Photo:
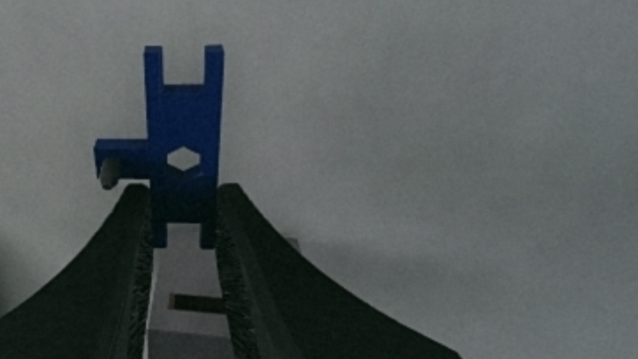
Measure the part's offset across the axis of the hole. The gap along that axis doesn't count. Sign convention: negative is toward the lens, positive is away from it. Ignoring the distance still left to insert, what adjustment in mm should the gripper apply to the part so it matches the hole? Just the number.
3.7

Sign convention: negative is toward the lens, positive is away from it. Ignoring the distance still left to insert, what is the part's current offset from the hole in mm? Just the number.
-3.7

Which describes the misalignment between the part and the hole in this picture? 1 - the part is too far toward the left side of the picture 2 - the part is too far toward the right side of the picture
1

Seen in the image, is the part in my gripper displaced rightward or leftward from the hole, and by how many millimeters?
Leftward, 6.6 mm

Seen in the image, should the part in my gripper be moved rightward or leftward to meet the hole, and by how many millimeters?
Rightward, 6.6 mm

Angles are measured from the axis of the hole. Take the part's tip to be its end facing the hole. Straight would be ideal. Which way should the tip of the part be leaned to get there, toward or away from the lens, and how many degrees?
Toward the lens, 11°

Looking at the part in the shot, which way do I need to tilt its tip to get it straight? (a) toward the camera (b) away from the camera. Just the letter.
a

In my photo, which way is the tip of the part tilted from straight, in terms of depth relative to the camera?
Away from the camera

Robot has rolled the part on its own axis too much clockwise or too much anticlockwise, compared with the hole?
anticlockwise
